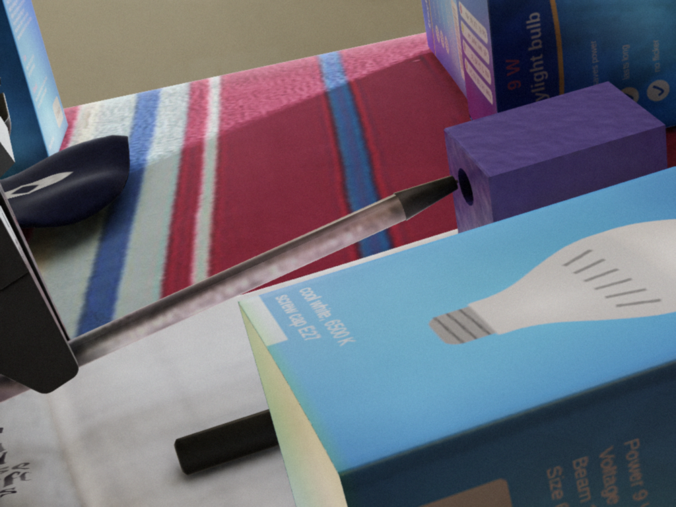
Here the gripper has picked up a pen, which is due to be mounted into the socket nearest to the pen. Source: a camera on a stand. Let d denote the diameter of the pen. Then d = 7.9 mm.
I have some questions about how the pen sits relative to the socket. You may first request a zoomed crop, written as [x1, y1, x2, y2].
[340, 110, 530, 300]
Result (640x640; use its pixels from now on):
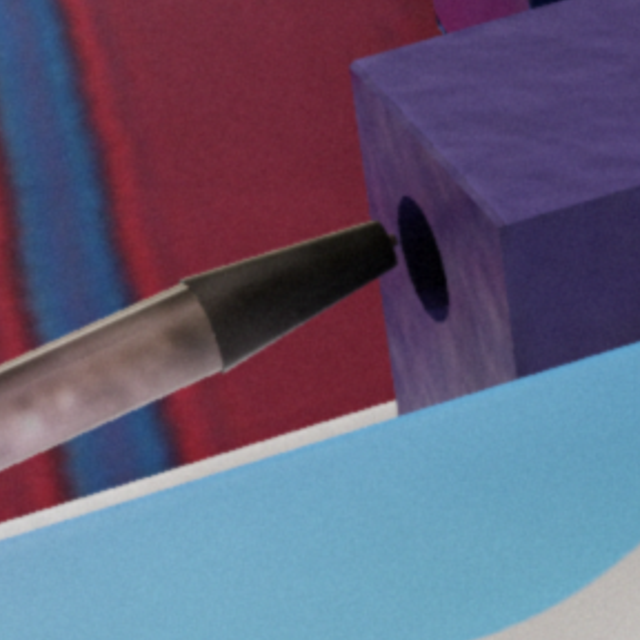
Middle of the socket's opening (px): [423, 259]
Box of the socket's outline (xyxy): [398, 196, 448, 323]
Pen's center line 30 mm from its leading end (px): [50, 395]
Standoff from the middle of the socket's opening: 2.4 mm
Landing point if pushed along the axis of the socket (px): [425, 229]
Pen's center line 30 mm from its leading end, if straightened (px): [35, 345]

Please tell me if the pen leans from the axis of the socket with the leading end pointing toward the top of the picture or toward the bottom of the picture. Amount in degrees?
Up, 8°

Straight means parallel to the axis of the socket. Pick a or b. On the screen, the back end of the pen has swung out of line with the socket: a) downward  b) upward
a

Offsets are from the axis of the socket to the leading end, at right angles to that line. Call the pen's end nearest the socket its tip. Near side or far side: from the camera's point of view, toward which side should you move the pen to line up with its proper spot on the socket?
Far side

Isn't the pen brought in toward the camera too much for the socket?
Yes

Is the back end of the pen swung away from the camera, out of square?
Yes

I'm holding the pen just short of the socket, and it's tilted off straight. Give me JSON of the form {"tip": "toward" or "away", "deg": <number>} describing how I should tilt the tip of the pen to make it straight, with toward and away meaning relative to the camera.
{"tip": "away", "deg": 3}
